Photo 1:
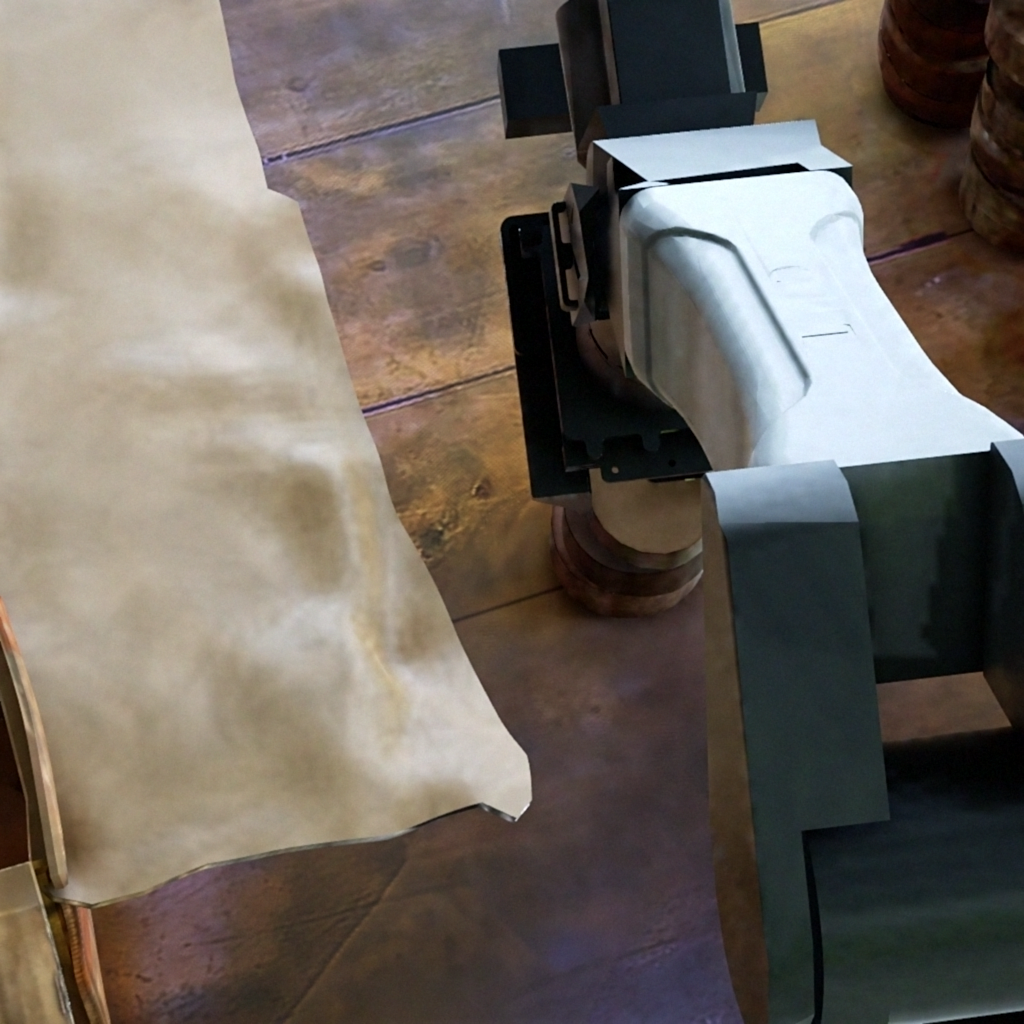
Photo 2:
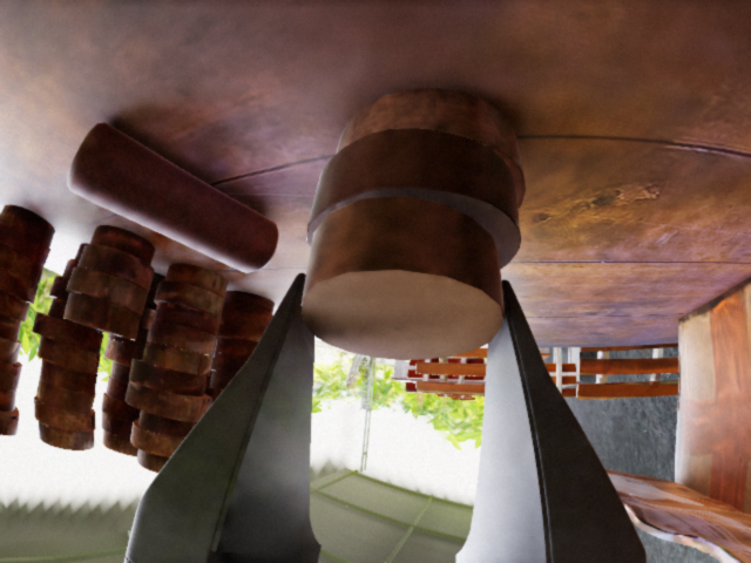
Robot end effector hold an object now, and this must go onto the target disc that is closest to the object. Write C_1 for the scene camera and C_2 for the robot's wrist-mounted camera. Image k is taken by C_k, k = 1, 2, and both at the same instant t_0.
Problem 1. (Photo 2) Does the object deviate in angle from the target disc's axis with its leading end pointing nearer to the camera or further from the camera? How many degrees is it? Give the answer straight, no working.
further, 10 deg
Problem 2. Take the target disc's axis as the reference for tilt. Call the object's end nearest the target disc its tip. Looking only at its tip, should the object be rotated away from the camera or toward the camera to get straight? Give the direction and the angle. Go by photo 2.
Toward the camera, 10°
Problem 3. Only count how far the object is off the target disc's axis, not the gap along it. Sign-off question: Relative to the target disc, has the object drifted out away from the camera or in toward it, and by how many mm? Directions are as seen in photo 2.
In toward the camera, 6.0 mm
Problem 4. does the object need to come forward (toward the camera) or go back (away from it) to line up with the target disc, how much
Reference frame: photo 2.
back, 6.0 mm
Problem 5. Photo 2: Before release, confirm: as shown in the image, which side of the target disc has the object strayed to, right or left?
Left
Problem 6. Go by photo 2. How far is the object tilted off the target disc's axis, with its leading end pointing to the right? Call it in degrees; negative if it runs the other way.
-2
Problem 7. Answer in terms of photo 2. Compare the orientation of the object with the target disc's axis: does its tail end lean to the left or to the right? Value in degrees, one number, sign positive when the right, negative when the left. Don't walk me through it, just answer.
+2
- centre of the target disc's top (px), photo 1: (639, 500)
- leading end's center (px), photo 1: (651, 502)
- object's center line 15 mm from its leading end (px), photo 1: (653, 488)
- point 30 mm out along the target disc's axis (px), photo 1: (644, 458)
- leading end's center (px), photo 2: (403, 265)
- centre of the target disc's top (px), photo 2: (416, 252)
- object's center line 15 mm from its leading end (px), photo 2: (400, 315)
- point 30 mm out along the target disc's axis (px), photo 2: (409, 352)
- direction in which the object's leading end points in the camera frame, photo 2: [0.08, -0.87, 0.48]
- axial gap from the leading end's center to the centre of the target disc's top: 7.1 mm
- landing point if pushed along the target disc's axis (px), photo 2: (404, 242)
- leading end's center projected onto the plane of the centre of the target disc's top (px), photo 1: (650, 512)
